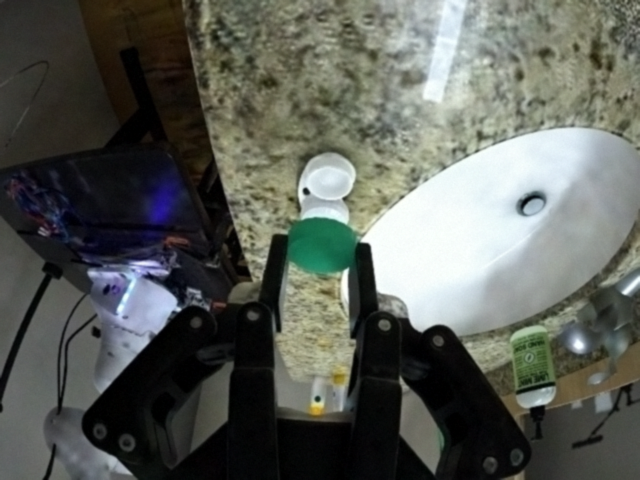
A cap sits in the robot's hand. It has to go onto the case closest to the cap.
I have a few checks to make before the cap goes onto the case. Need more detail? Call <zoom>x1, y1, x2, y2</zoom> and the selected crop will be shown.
<zoom>220, 80, 410, 270</zoom>
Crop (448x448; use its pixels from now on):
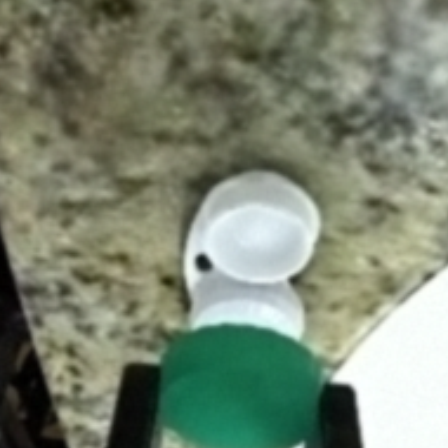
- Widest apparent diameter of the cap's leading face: 169 px
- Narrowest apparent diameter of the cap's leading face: 101 px
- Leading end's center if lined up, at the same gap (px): (239, 402)
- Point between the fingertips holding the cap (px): (237, 405)
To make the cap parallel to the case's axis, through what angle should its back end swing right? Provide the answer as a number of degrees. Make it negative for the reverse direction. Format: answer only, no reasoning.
1
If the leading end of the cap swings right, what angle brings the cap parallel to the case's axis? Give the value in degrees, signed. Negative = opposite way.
-1
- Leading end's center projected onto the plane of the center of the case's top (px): (259, 218)
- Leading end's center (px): (242, 377)
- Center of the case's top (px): (257, 244)
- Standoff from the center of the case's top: 4.58 cm
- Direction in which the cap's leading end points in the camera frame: [0.11, -0.80, 0.59]
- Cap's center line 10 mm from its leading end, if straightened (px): (237, 422)
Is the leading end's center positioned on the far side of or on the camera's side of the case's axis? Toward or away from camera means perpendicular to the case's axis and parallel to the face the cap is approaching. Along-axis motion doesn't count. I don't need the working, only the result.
Camera's side
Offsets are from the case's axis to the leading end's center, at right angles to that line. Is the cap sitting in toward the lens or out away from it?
in
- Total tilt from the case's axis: 1°
